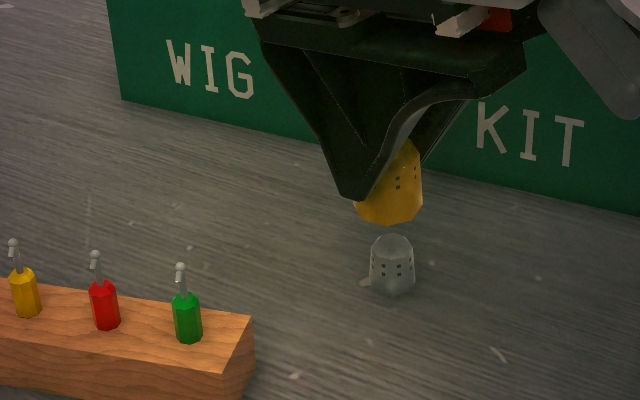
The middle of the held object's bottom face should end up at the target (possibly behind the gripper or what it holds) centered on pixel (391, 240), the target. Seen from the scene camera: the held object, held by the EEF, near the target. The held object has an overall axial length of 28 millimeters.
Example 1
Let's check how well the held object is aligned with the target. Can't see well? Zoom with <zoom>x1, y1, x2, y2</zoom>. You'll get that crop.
<zoom>310, 160, 460, 310</zoom>
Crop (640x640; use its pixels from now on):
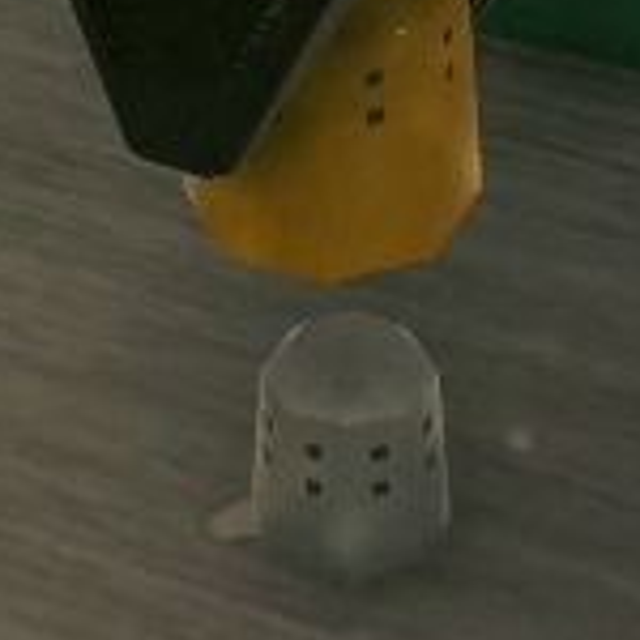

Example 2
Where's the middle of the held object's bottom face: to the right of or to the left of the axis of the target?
Left

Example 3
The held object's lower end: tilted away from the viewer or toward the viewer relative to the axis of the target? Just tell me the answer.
Away

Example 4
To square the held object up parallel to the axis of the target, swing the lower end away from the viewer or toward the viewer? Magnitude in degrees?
Toward, 4°

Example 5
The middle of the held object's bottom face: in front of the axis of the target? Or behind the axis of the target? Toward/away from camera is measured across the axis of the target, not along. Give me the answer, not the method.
In front

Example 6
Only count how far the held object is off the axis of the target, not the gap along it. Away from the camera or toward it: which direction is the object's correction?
Away from the camera.
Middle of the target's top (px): (349, 345)
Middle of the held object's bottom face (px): (332, 191)
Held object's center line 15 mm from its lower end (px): (328, 59)
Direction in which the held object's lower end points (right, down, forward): [0.06, 0.79, 0.61]
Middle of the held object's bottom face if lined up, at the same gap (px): (347, 183)
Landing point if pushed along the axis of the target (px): (334, 353)
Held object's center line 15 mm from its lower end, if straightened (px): (330, 53)
